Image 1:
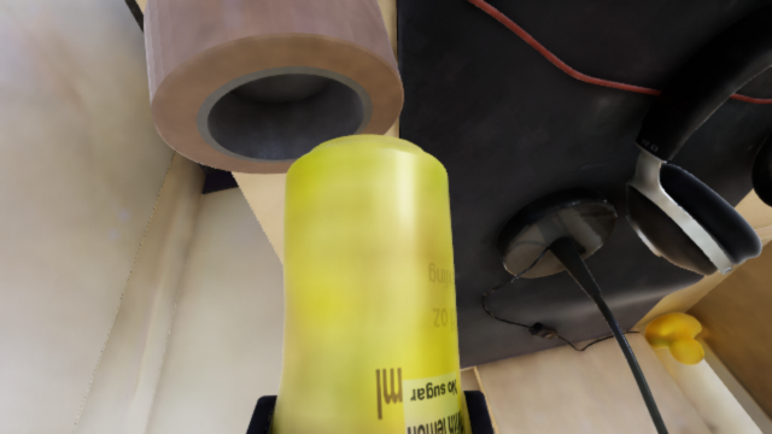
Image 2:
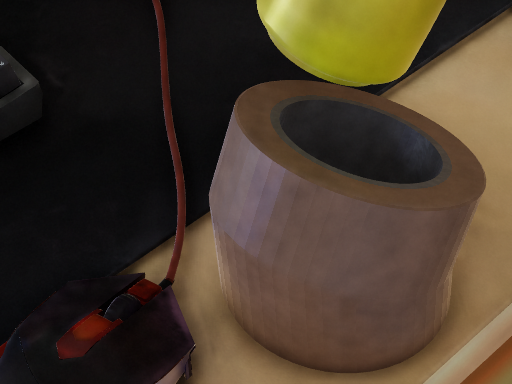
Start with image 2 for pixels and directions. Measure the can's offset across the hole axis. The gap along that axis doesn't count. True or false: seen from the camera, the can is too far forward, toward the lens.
False
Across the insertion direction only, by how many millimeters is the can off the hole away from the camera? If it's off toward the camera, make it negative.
+13.3 mm
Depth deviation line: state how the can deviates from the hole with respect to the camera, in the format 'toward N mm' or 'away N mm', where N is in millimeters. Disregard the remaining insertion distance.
away 13.3 mm
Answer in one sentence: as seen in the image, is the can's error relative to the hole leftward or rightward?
Its error is leftward.
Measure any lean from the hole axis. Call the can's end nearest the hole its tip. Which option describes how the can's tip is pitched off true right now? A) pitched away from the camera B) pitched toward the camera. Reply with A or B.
A
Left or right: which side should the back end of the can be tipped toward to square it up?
Left
